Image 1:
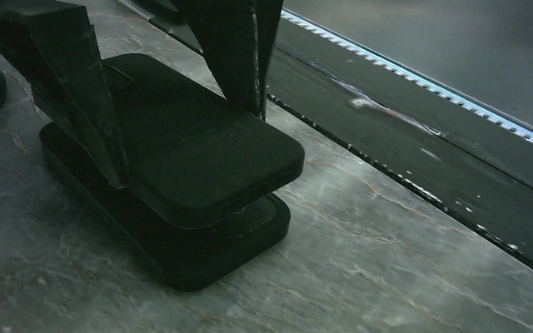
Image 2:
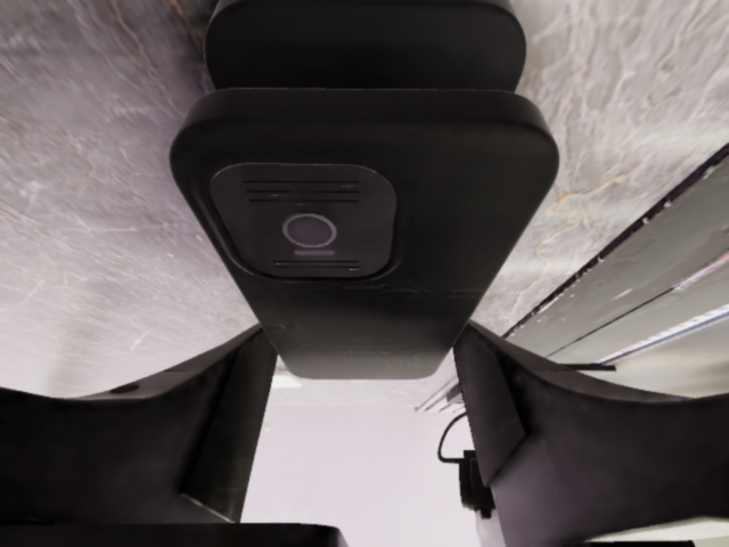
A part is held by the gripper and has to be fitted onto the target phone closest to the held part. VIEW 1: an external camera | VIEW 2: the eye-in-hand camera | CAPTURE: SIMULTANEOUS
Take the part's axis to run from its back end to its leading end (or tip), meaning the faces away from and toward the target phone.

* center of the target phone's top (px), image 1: [157, 166]
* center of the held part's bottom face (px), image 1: [158, 131]
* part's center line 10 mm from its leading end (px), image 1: [157, 114]
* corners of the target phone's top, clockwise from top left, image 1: [32, 126], [140, 92], [299, 212], [182, 282]
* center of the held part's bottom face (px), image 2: [363, 291]
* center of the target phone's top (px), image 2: [364, 231]
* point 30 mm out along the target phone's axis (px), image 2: [363, 301]
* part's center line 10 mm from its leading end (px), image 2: [363, 316]
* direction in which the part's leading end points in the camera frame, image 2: [0.00, -0.84, 0.54]
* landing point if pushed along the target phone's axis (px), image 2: [363, 236]
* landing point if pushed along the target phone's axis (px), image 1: [160, 169]
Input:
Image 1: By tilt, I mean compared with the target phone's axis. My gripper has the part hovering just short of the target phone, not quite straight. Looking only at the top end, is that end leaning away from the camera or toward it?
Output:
Away from the camera.
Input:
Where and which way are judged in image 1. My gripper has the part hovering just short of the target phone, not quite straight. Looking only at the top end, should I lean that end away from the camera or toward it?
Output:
Toward the camera.
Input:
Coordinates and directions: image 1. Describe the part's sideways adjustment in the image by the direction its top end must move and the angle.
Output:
Right, 1.7°
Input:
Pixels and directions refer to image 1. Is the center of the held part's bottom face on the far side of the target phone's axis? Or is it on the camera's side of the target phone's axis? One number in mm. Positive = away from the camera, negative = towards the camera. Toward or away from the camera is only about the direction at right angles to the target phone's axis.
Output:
-2.7
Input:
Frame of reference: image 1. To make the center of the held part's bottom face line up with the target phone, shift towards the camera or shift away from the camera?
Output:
away
